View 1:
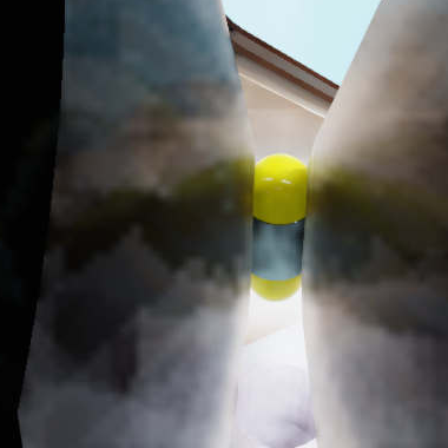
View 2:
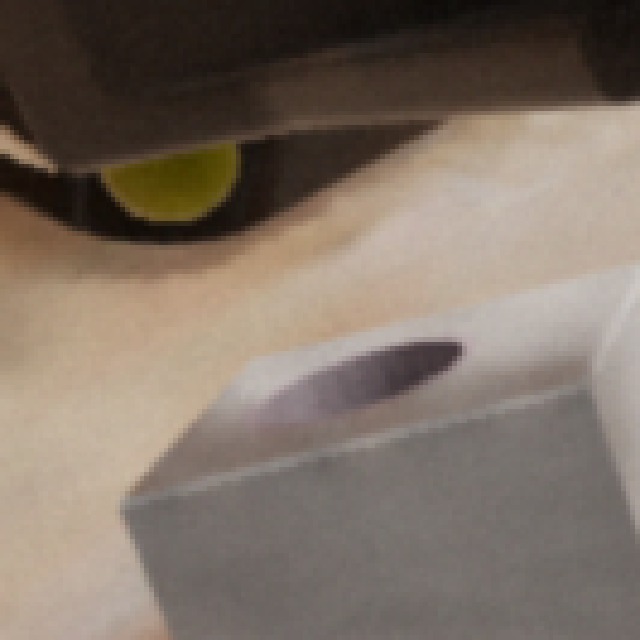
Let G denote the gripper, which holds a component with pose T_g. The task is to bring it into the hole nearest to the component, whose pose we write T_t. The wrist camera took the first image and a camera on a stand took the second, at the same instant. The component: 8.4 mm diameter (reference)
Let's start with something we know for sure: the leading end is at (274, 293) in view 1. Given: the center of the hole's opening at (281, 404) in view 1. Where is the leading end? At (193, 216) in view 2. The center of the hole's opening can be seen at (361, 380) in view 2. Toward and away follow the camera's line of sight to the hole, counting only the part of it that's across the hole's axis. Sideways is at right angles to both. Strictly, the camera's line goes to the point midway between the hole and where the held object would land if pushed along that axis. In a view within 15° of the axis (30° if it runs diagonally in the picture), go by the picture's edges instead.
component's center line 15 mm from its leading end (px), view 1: (279, 205)
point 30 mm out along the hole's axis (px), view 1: (298, 235)
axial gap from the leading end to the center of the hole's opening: 13.2 mm
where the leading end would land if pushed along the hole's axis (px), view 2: (261, 396)
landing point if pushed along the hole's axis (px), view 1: (269, 359)

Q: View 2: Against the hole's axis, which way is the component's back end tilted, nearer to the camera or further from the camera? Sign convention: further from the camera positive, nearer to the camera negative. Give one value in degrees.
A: -1

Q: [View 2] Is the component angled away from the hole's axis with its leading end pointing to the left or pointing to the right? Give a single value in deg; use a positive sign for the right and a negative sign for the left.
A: 1

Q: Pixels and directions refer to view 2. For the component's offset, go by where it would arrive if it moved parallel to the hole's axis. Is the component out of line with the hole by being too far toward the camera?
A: No

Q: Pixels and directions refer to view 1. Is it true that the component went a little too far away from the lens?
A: Yes

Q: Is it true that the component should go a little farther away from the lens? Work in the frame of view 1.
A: No
